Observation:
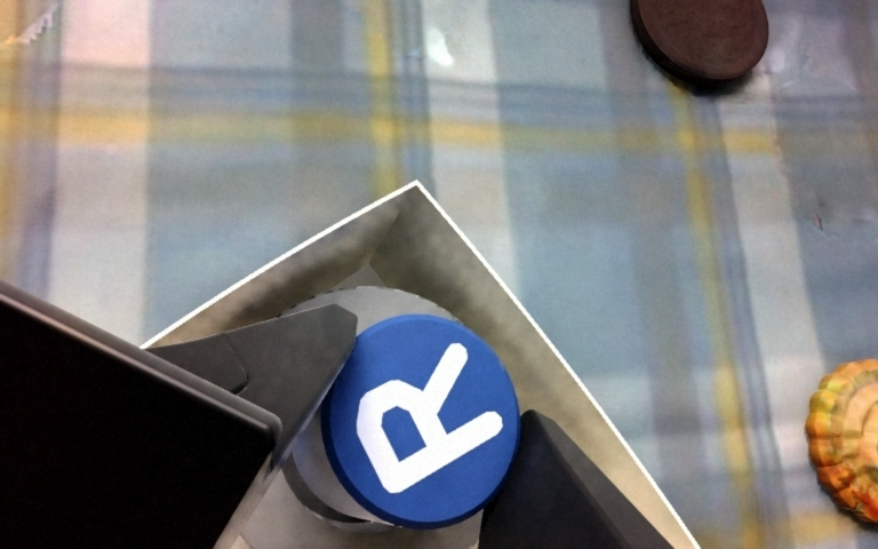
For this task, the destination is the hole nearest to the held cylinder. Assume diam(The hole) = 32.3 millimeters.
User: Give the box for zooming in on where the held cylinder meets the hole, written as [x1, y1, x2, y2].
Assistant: [200, 209, 540, 549]
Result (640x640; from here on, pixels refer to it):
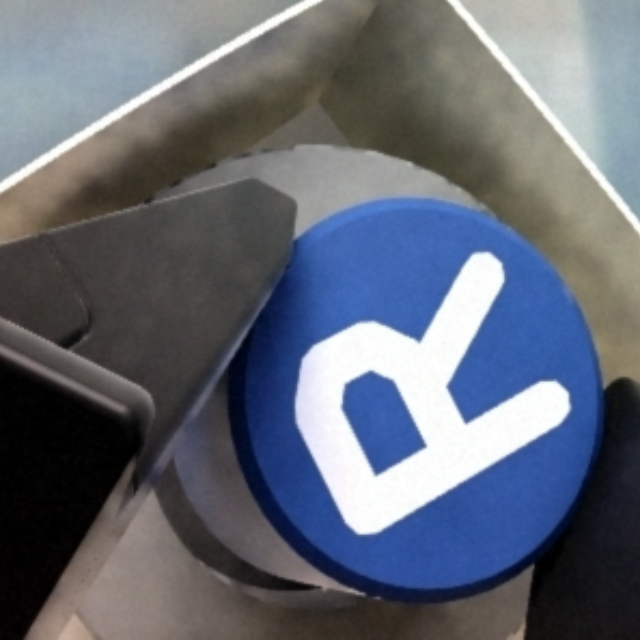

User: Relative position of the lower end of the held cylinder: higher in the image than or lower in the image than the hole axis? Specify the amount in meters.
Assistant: higher, 0.0004 m

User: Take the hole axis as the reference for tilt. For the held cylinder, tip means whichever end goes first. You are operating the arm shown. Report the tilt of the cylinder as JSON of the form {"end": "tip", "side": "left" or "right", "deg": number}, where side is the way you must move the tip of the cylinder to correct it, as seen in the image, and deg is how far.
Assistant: {"end": "tip", "side": "right", "deg": 4.7}

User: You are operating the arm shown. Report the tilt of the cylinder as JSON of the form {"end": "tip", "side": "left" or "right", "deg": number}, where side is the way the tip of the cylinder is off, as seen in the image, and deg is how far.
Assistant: {"end": "tip", "side": "left", "deg": 4.7}
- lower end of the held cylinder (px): [325, 417]
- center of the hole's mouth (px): [323, 423]
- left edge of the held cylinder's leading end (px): [165, 415]
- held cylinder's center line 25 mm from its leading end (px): [408, 397]
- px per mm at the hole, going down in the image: 11.2
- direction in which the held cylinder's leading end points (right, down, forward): [-0.33, 0.26, 0.91]

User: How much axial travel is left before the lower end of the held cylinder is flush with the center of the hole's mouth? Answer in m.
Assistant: Hard to tell from nearly end-on: roughly 0.0000 to 0.0100 m. A look from the side would settle it.
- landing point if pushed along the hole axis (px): [320, 418]
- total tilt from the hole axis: 5.0°
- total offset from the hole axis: 0.0005 m
